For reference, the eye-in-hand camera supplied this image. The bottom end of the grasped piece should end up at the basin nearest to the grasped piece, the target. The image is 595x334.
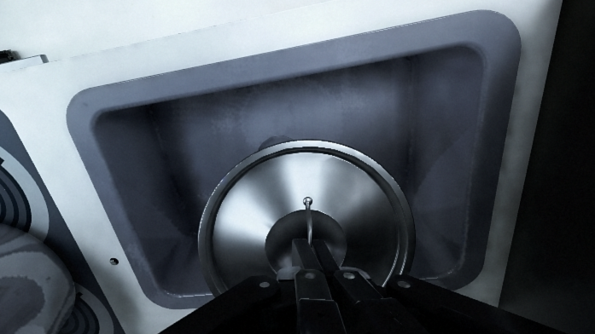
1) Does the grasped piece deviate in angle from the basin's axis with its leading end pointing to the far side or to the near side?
far side
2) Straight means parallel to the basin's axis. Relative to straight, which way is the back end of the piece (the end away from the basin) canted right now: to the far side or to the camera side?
Camera side
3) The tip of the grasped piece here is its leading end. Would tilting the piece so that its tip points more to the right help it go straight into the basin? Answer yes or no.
yes
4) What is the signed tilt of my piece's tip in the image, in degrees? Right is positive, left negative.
-5°
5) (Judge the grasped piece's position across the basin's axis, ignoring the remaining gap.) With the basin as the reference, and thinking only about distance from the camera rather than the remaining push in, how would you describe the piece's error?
Further from the camera than the target
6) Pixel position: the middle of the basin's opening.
(284, 201)
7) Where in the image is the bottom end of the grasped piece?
(303, 241)
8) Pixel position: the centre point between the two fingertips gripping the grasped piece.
(307, 255)
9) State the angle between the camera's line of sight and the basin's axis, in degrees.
31
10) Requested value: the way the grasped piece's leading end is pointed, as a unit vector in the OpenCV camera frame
[0.03, -0.18, 0.98]
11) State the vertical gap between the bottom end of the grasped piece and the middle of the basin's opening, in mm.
31.9
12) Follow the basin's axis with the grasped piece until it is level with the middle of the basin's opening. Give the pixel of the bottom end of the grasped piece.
(299, 211)
